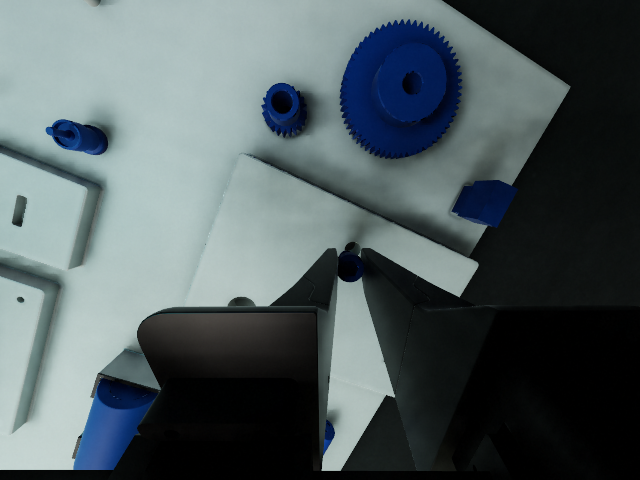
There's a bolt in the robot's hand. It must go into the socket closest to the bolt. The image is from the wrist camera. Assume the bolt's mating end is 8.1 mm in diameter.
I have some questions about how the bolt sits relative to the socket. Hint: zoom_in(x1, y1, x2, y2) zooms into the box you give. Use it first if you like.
zoom_in(300, 200, 400, 300)
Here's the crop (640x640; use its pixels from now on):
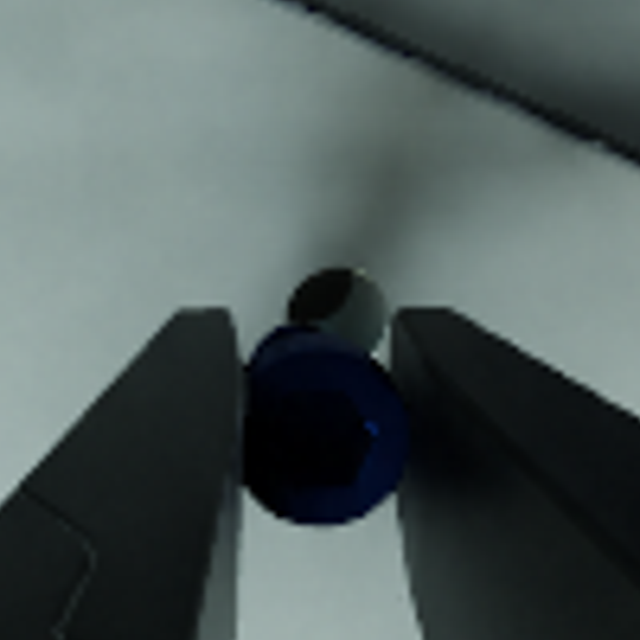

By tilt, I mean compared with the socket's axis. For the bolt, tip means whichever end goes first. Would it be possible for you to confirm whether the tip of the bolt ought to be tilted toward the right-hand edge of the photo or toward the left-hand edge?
It ought to be tilted toward the left-hand edge.

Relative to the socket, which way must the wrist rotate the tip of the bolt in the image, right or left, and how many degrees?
Left, 7 degrees

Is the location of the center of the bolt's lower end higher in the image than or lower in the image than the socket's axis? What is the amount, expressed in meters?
lower, 0.0043 m

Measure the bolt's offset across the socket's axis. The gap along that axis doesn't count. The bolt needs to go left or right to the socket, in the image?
Right

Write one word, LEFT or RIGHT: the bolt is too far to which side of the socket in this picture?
LEFT

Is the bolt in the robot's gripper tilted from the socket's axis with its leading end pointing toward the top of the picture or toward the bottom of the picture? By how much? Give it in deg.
down, 7°

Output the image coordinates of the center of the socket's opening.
x=337, y=317

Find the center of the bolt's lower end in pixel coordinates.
x=295, y=368

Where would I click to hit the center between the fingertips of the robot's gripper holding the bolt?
x=290, y=375

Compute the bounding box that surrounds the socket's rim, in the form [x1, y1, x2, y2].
[287, 268, 387, 366]

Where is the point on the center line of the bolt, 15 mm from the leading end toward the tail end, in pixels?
x=307, y=401

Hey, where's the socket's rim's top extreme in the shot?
x=339, y=267

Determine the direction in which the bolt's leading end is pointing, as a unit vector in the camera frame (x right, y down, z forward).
[0.05, -0.10, 0.99]

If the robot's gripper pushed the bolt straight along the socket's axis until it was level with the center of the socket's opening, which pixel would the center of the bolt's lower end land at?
x=293, y=365

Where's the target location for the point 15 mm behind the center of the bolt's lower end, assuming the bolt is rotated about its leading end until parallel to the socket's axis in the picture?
x=329, y=425
